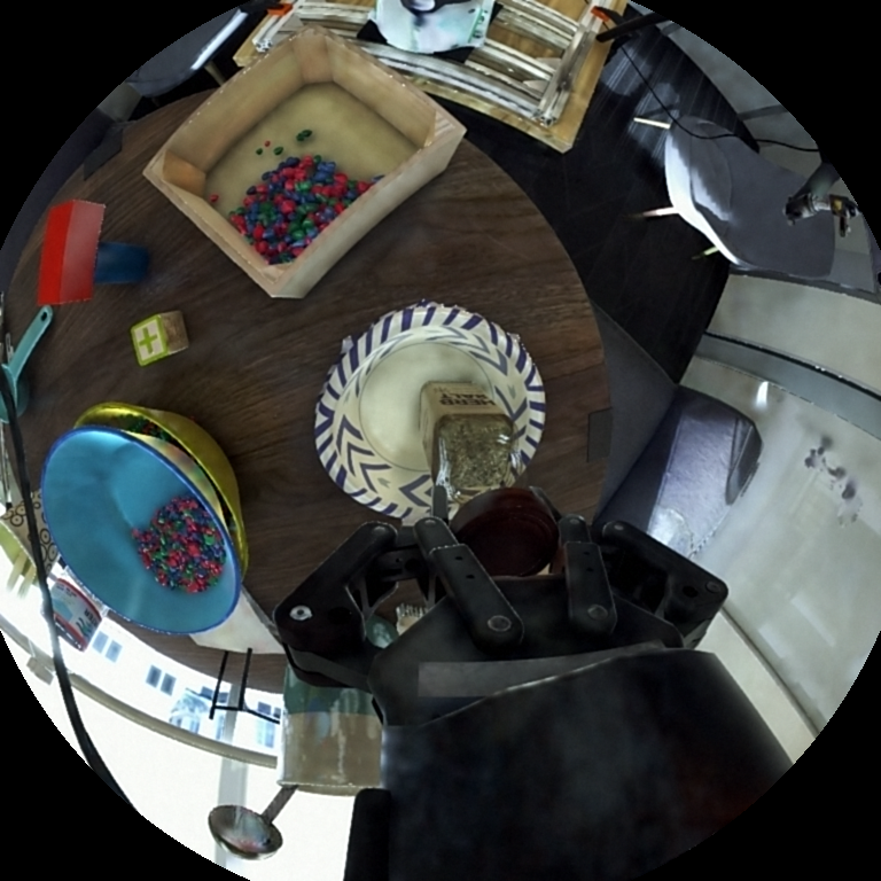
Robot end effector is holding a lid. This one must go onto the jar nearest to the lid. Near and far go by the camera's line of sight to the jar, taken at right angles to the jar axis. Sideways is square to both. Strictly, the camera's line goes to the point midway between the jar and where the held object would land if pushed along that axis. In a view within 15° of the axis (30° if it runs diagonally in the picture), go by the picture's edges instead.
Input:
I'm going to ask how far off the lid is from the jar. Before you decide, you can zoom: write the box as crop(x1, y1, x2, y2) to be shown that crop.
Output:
crop(360, 420, 560, 620)
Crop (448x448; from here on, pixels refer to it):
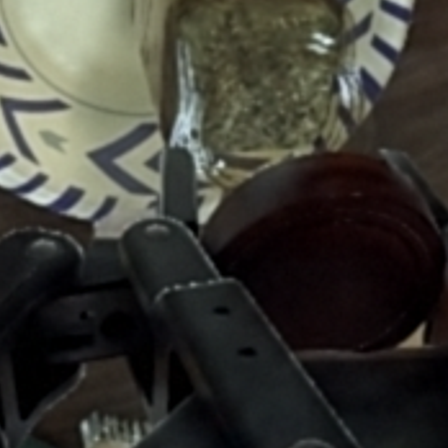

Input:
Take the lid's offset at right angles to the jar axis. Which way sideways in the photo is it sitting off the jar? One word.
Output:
left

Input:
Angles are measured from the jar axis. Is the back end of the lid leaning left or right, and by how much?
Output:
Left, 8°

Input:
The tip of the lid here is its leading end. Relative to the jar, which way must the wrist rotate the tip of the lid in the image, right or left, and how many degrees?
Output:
Left, 8 degrees

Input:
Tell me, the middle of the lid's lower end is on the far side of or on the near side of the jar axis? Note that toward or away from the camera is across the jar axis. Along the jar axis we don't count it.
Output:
far side

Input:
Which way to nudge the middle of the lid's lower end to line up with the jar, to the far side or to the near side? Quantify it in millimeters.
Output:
near side, 5.6 mm
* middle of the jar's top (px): (291, 144)
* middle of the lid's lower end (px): (316, 249)
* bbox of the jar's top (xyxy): [202, 61, 375, 218]
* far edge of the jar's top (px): (322, 205)
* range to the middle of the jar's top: 15.1 cm
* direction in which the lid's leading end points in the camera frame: [-0.02, -0.42, 0.91]
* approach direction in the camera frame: [-0.16, -0.41, 0.90]
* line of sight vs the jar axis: 37°
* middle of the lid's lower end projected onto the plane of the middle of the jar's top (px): (279, 175)
